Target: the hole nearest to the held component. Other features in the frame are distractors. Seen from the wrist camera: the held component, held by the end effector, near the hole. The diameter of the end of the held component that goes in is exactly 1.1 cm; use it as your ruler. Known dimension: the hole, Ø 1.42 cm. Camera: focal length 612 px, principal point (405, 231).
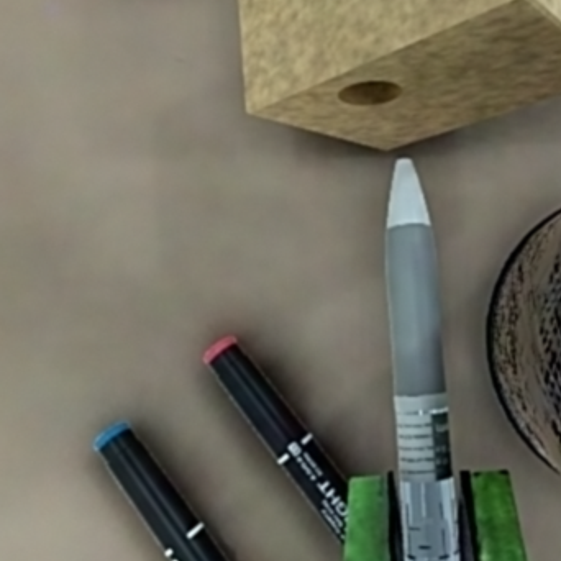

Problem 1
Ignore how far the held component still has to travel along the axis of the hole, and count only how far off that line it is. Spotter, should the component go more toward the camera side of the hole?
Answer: Yes

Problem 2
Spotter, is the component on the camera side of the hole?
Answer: No

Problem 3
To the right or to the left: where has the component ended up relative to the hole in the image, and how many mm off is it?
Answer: To the right, 5.9 mm

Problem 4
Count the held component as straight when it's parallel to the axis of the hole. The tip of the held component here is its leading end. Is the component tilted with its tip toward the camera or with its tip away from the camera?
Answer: It's tilted 4° with its tip away from the camera.

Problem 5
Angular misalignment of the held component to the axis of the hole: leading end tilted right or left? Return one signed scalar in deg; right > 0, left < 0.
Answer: 2

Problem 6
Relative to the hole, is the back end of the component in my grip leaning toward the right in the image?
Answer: No

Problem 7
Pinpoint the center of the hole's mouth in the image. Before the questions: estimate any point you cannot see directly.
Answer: (370, 93)

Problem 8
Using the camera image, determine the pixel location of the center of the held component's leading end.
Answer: (404, 160)

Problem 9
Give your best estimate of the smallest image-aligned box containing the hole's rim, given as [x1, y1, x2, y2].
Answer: [337, 80, 402, 105]

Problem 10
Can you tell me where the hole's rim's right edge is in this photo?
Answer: (402, 90)

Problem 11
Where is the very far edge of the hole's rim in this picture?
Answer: (372, 105)

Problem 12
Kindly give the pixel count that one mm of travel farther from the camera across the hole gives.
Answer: 1.7

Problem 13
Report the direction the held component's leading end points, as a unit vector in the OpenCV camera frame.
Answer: [-0.06, -0.97, 0.22]

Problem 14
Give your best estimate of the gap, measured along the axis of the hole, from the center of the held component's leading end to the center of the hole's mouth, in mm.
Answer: 14.3 mm

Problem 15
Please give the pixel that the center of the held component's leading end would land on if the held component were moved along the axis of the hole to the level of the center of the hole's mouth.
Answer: (397, 99)

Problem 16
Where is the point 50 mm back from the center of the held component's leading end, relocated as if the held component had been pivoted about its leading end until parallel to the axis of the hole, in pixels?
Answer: (428, 390)

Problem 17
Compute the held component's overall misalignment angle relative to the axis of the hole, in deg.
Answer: 5°
